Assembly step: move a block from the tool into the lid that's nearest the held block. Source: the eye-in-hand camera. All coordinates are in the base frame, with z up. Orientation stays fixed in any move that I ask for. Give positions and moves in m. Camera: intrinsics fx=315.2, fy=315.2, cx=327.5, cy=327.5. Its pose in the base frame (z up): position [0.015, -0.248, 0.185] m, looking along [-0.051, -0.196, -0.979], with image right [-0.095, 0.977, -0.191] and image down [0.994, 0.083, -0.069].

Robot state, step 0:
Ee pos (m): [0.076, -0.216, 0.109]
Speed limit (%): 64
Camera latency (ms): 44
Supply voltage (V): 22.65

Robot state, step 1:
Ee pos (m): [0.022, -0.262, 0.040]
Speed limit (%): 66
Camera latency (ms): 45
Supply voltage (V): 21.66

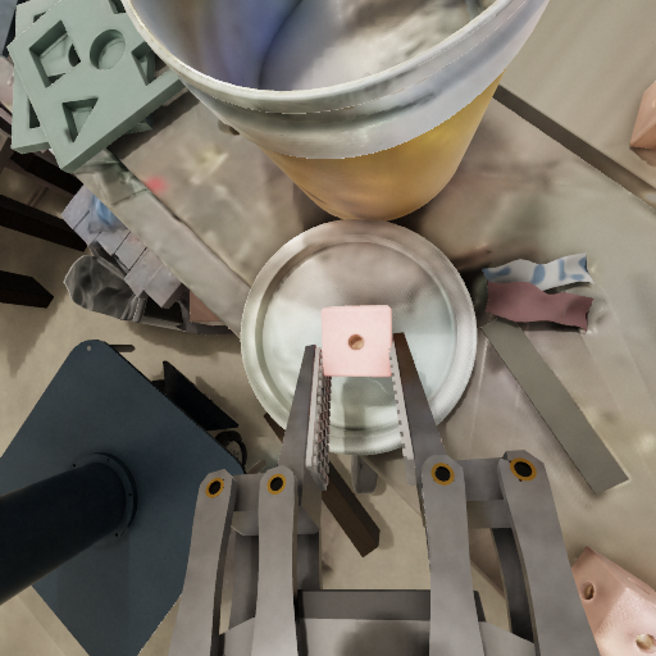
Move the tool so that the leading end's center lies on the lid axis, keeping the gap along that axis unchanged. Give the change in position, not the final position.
[0.000, -0.007, 0.000]
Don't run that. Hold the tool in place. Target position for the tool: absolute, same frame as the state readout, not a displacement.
[0.022, -0.262, 0.040]
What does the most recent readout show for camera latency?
45 ms
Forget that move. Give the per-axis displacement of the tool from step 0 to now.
[-0.054, -0.046, -0.069]
